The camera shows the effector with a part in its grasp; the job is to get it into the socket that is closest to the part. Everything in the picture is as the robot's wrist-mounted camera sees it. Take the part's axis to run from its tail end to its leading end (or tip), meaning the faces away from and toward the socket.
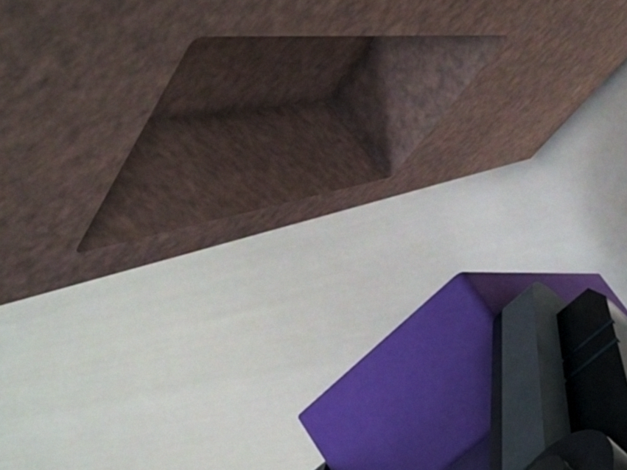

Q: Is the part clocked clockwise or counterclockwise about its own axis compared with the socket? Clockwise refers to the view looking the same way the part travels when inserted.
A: clockwise
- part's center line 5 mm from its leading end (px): (489, 357)
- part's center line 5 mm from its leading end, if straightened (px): (491, 357)
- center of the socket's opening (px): (323, 128)
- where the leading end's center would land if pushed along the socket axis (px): (355, 187)
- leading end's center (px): (472, 333)
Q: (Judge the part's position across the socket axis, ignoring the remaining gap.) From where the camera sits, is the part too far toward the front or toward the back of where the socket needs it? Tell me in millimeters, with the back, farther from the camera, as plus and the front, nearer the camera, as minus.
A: +27.6 mm
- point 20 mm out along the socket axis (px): (414, 241)
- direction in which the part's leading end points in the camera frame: [-0.57, -0.79, 0.23]
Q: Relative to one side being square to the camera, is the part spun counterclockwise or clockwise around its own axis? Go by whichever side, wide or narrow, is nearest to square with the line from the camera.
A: counterclockwise
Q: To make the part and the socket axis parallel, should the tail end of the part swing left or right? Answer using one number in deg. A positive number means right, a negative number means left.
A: 3
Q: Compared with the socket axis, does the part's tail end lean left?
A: yes
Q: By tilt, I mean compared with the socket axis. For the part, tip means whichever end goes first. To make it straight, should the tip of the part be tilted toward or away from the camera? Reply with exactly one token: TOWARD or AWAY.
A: TOWARD
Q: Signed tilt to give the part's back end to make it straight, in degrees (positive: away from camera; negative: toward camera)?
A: +6°
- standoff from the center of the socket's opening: 31.4 mm
